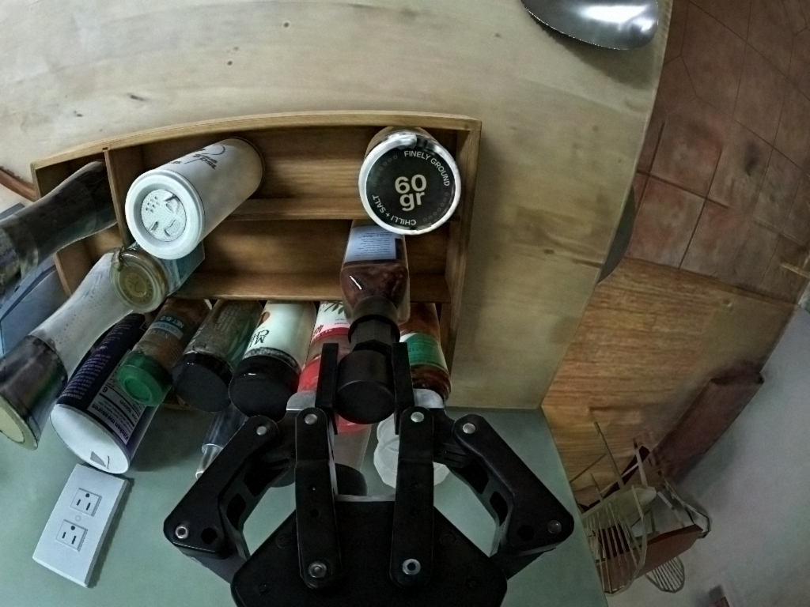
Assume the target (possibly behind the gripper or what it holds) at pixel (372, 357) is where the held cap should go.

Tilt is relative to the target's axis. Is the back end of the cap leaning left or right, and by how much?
Right, 2°
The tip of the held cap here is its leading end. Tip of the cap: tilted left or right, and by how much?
Left by 2°
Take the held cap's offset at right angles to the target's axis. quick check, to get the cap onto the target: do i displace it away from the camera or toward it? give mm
toward the camera, 4.1 mm
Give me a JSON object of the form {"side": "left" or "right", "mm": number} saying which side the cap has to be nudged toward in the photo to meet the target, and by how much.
{"side": "right", "mm": 3.0}
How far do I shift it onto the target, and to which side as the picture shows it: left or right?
3.0 mm to the right
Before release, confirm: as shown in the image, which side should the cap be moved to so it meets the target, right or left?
Right
